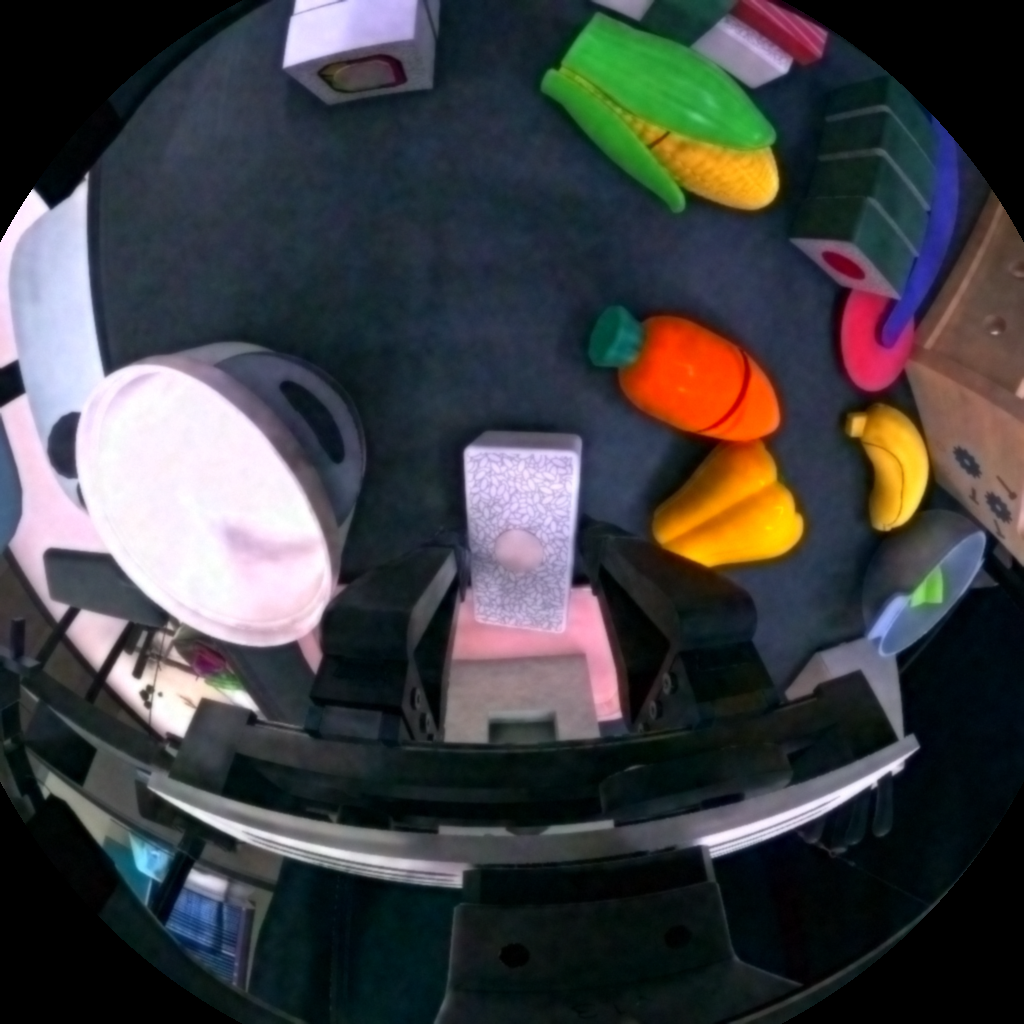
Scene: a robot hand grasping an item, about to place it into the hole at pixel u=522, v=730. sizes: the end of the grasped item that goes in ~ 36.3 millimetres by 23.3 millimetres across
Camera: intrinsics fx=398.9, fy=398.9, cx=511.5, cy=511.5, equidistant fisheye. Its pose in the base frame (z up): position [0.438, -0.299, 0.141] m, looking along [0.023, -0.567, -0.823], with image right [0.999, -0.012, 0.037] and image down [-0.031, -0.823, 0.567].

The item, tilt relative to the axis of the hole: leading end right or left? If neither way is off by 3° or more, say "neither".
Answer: neither
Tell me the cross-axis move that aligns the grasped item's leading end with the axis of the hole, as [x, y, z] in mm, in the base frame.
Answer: [-1.0, 0.0, 18.6]
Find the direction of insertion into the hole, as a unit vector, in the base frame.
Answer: [0.00, -1.00, 0.00]
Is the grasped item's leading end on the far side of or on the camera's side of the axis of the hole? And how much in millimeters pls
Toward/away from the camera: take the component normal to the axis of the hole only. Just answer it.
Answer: far side, 19 mm
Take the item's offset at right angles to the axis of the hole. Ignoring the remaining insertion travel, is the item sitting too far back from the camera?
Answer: Yes.
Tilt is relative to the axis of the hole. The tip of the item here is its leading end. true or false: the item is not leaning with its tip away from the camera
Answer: true
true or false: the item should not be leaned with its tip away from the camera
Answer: false
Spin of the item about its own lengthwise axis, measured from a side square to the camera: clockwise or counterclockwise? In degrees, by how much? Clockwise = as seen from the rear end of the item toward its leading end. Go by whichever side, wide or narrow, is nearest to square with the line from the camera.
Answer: clockwise, 10°
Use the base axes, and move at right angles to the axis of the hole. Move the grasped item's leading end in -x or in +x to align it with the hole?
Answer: -x
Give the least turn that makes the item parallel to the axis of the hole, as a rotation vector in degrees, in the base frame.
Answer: [10, 0, 0]
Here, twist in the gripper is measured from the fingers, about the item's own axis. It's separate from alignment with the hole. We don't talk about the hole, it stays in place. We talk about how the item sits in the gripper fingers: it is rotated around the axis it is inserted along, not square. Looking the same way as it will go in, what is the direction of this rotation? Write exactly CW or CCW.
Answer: CW
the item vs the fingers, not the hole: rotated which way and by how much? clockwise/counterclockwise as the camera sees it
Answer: clockwise, 13°
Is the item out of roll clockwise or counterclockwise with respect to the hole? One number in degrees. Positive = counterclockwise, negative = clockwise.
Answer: -13
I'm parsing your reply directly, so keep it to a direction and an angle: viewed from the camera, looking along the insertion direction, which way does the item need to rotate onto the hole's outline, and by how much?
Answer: counterclockwise 13°
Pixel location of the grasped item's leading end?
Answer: [524, 611]
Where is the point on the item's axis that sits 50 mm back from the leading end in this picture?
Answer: [524, 498]
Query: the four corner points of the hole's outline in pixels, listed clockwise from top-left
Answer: [487, 711], [556, 708], [560, 748], [487, 751]
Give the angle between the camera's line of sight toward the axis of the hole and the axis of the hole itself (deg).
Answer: 24°
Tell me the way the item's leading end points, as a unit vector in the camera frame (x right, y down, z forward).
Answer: [0.02, 0.91, 0.42]
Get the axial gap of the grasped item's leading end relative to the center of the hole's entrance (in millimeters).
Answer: 76 mm
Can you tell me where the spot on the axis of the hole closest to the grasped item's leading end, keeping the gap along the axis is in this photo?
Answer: [524, 648]
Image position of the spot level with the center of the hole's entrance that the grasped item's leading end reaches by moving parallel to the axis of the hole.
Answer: [522, 700]
